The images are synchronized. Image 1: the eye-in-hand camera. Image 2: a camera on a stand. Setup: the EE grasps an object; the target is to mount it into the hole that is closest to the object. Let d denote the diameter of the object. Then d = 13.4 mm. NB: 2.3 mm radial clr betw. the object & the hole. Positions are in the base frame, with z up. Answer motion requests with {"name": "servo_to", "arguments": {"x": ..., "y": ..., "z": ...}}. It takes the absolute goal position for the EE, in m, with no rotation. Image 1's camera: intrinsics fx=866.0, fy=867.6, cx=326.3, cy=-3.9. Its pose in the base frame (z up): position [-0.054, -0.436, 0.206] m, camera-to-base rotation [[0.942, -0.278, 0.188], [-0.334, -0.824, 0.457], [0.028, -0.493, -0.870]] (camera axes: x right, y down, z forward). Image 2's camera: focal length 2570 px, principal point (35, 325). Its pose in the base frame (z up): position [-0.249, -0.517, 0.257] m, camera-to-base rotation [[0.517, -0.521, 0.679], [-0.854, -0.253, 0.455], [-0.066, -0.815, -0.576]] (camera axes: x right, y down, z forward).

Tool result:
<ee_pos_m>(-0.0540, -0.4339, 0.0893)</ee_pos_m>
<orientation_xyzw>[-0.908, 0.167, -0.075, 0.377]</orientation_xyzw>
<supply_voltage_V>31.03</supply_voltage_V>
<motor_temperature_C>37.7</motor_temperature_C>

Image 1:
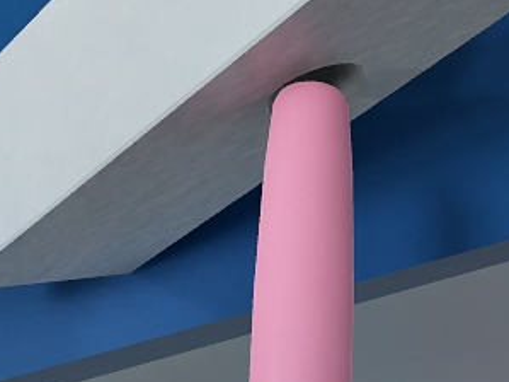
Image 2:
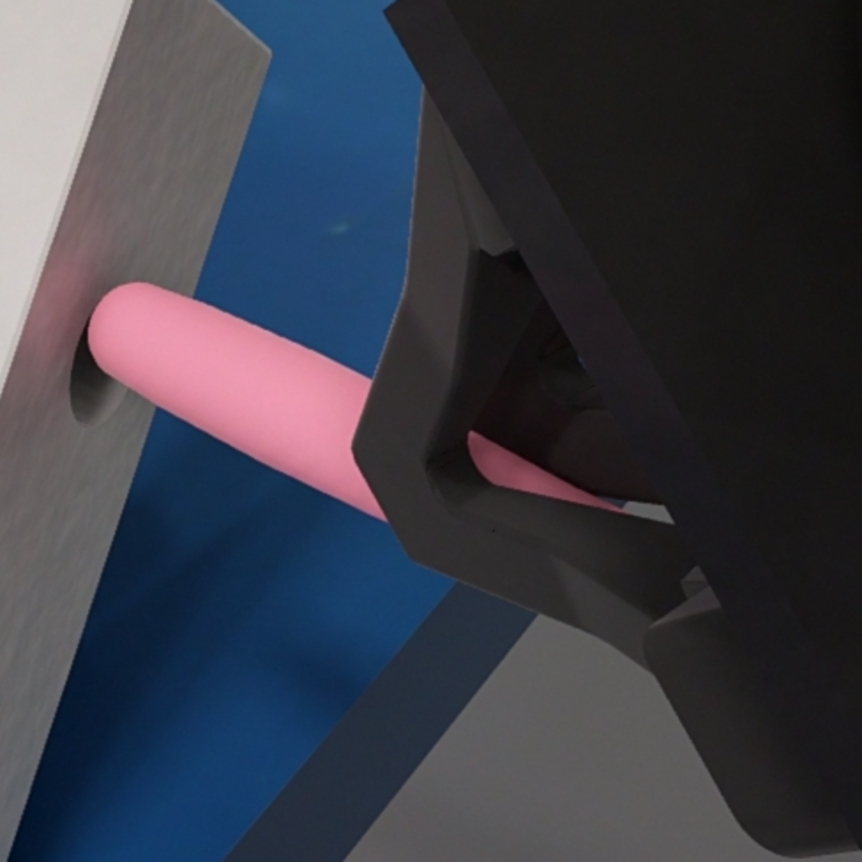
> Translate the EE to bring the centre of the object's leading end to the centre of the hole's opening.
{"name": "servo_to", "arguments": {"x": -0.0515, "y": -0.4299, "z": 0.0817}}

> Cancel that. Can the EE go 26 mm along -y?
{"name": "servo_to", "arguments": {"x": -0.0540, "y": -0.4599, "z": 0.0893}}
